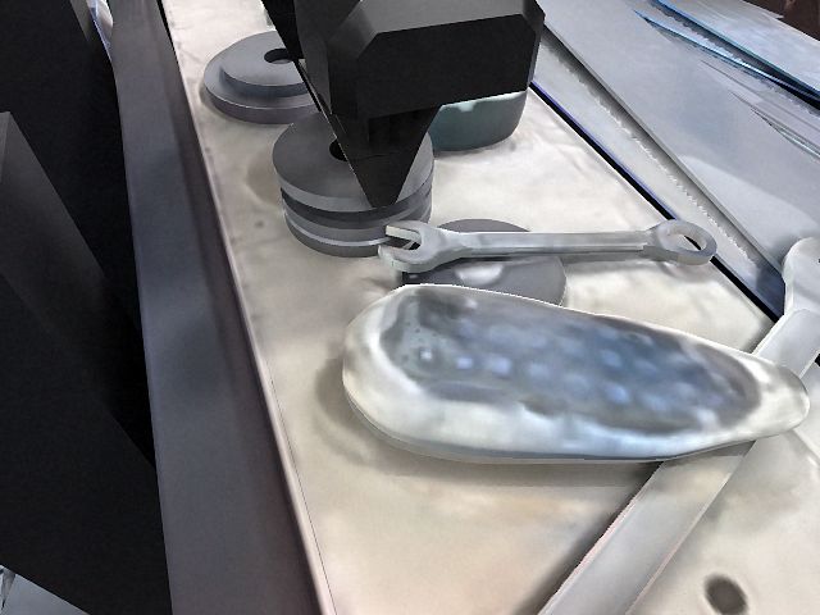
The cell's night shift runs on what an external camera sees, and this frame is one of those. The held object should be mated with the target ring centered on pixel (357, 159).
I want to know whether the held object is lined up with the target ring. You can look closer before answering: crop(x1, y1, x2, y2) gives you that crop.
crop(240, 60, 500, 320)
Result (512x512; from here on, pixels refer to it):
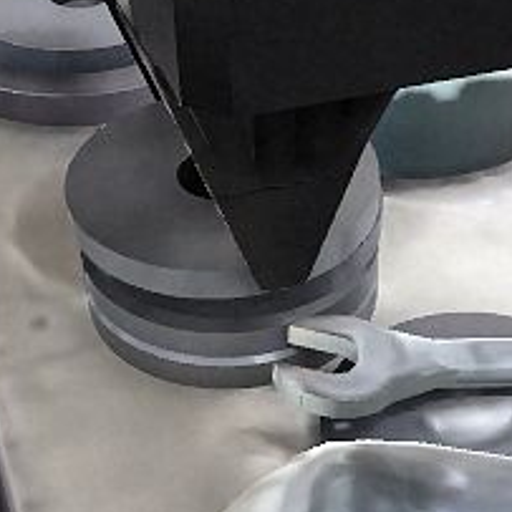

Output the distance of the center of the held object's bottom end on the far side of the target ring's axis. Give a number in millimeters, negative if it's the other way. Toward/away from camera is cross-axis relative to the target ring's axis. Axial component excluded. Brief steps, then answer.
Leading end at (225, 199), target ring at (232, 195)
Gap along the axis ≈ 3.2 mm
Pushed straight on, it lands at (226, 210)
Its miss has a component of 14.5 px toward the camera
Scale that way ≈ 2.42 px/mm
Offset = 14.5 / 2.42 = 6.0 mm
Final answer: -6.0

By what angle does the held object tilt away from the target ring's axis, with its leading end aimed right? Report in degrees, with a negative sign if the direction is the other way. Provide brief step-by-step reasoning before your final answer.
Leading end at (225, 199)
10 mm back along its center line: (221, 163)
If it were straight, that would be at (222, 163)
The difference has a component of 0.7 px left
At about 4.28 px/mm, that's 0.7 / 4.28 = 0.2 mm
Its tail end leans asin(0.2 / 10) = 1° that way, so its leading end points right
Final answer: +1

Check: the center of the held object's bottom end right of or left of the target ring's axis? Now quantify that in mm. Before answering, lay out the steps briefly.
Leading end at (225, 199), target ring at (232, 195)
Gap along the axis ≈ 3.2 mm
Pushed straight on, it lands at (226, 210)
Its miss has a component of 7.8 px left
Scale that way ≈ 4.09 px/mm
Offset = 7.8 / 4.09 = 1.9 mm
Final answer: Left, 1.9 mm
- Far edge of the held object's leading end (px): (219, 117)
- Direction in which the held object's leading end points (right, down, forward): [0.01, 0.65, 0.76]
